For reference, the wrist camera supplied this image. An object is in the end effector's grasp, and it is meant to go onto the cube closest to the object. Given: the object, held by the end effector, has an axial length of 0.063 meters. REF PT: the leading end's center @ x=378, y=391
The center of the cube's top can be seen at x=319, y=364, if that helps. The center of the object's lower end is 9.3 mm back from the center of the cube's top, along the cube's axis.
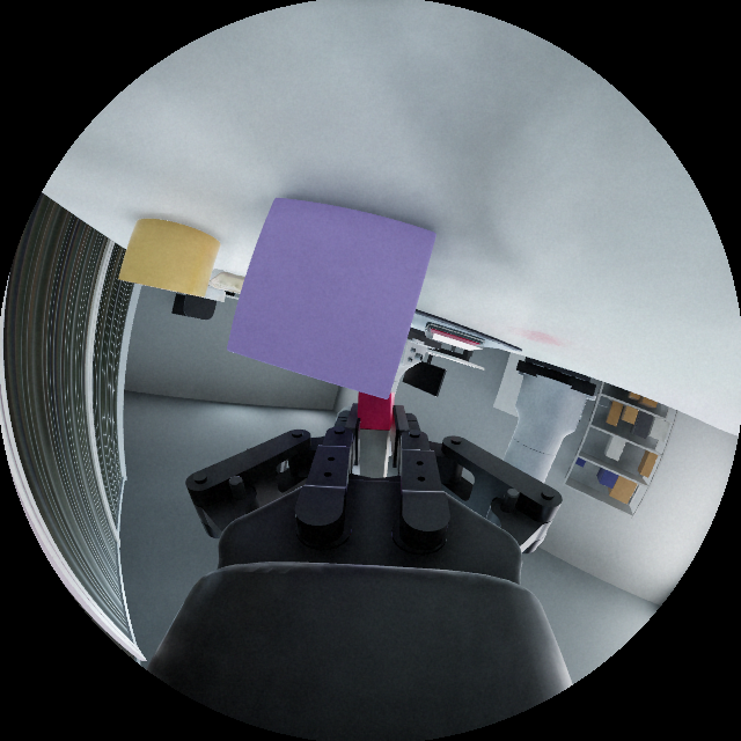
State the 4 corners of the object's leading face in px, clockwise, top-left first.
x=358, y=391, x=368, y=391, x=394, y=392, x=391, y=393

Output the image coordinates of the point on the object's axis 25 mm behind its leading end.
x=376, y=433

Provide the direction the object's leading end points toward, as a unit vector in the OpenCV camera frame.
[0.04, -1.00, 0.07]

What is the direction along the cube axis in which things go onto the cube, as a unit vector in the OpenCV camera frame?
[0.28, -0.95, -0.12]

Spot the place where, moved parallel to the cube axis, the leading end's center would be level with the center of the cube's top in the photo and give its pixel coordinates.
x=382, y=376

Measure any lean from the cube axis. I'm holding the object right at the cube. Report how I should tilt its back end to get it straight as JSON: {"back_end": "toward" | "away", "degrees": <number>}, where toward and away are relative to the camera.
{"back_end": "away", "degrees": 12}

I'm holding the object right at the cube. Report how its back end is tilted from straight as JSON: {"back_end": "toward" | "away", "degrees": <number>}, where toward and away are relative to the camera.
{"back_end": "toward", "degrees": 12}

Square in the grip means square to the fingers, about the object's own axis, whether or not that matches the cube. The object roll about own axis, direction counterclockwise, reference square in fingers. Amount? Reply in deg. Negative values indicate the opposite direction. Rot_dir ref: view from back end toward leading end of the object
6

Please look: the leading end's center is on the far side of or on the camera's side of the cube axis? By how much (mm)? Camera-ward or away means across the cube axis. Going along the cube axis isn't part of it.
Can't tell exactly from this view: somewhere between 16 mm to the far side and 28 mm to the far side. A closer look or another angle would help.

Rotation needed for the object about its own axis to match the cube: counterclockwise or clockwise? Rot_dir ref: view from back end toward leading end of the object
clockwise

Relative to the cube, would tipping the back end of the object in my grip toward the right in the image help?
No

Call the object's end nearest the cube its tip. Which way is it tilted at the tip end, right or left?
left

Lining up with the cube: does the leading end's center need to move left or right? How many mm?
34 mm left

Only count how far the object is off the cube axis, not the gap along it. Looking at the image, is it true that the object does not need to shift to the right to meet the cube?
Yes
